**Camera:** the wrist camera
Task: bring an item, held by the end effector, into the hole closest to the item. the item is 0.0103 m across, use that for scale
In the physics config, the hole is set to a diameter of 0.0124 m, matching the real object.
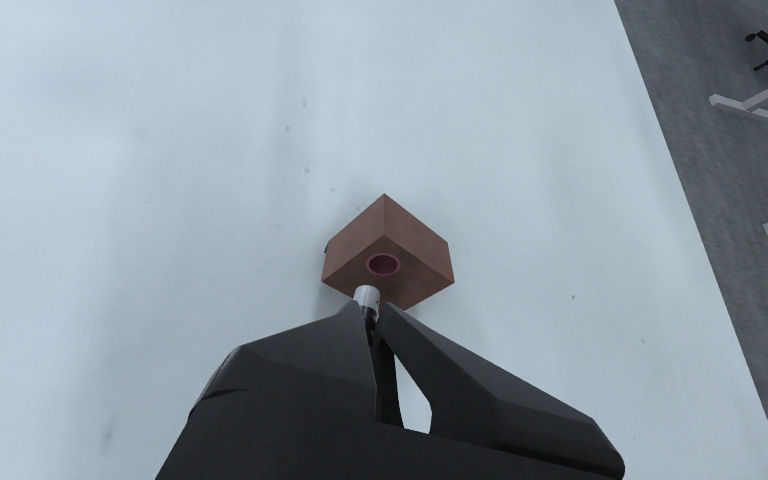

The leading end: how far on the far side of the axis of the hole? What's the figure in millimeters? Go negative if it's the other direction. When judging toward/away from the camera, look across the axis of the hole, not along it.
2

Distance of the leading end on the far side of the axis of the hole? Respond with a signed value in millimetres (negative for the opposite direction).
2

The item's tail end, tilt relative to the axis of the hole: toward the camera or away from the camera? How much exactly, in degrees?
0 degrees

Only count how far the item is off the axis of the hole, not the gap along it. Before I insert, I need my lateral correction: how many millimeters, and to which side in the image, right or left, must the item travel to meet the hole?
6 mm, right
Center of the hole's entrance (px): (383, 264)
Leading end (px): (368, 291)
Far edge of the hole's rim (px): (382, 274)
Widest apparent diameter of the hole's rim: 29 px
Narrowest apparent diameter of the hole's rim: 19 px
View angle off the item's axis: 53 degrees
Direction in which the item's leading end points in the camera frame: [0.11, -0.69, 0.72]
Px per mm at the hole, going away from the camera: 1.5
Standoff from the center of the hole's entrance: 13 mm
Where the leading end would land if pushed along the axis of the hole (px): (369, 266)
